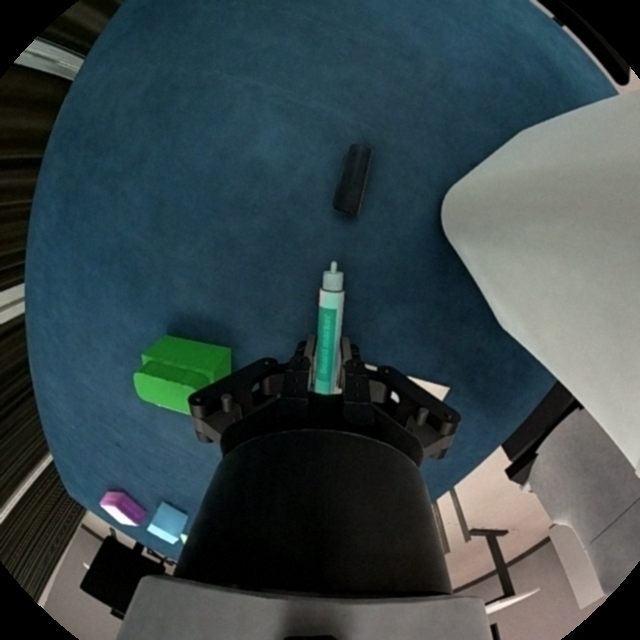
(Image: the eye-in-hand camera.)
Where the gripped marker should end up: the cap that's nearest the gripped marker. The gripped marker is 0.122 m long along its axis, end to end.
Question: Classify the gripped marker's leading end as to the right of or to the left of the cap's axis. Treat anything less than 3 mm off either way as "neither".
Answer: neither

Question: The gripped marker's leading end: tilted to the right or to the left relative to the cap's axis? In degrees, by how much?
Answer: 10 deg left
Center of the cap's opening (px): (345, 211)
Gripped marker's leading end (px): (334, 261)
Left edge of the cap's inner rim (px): (334, 209)
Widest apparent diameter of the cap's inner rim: 22 px
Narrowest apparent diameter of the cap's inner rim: 1 px
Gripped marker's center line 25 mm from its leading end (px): (331, 298)
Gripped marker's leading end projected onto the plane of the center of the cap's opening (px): (346, 211)
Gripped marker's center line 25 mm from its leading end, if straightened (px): (325, 297)
